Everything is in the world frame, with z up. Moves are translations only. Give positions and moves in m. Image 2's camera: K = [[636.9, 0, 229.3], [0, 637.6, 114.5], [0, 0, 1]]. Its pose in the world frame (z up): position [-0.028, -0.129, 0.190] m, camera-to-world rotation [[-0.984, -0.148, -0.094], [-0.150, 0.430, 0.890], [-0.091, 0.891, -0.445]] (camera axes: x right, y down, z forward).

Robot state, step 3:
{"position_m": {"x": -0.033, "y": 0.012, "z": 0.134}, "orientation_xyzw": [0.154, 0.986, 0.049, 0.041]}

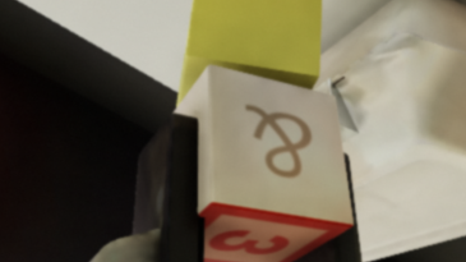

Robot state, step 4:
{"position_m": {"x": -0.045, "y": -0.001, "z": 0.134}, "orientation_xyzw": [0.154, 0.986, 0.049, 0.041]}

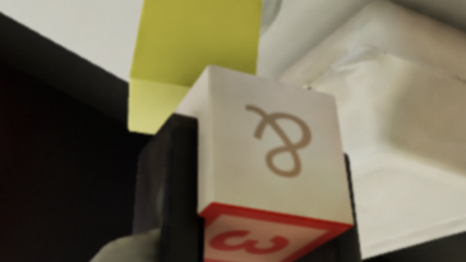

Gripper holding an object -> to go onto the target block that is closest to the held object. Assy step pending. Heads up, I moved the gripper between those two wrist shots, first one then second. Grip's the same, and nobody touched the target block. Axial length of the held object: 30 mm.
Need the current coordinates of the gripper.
{"x": -0.045, "y": -0.001, "z": 0.134}

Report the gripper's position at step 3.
{"x": -0.033, "y": 0.012, "z": 0.134}

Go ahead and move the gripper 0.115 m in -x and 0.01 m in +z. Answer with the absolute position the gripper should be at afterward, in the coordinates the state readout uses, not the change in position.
{"x": -0.160, "y": -0.001, "z": 0.144}
